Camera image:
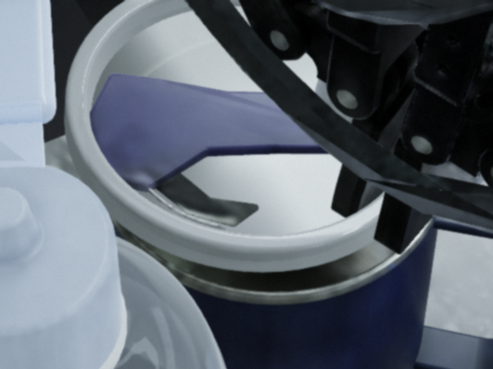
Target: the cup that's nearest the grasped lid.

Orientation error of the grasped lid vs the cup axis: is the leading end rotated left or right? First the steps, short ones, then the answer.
Leading end at (248, 124)
10 mm back along its center line: (252, 98)
If it were straight, that would be at (248, 98)
The difference has a component of 3.6 px right
At about 4.14 px/mm, that's 3.6 / 4.14 = 0.9 mm
Its top leans asin(0.9 / 10) = 5° that way, so its leading end points left
Answer: Left

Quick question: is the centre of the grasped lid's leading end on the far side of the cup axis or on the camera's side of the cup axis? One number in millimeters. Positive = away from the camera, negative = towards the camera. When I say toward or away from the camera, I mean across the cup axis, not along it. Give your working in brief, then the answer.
Leading end at (248, 124), cup at (272, 156)
Gap along the axis ≈ 12.4 mm
Pushed straight on, it lands at (247, 157)
Its miss has a component of 2.0 px towards the camera
Scale that way ≈ 3.07 px/mm
Offset = 2.0 / 3.07 = 0.7 mm
Answer: -0.7

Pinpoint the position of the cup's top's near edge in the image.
(268, 299)

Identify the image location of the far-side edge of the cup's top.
(275, 28)

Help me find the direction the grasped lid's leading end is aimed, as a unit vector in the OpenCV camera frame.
[-0.10, 0.61, 0.79]

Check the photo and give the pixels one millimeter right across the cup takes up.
4.0

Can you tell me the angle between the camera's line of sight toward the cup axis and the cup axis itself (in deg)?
40 degrees

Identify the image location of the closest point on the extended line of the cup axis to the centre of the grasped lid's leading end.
(273, 123)

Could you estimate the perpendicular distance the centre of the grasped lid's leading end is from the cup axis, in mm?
6.3 mm
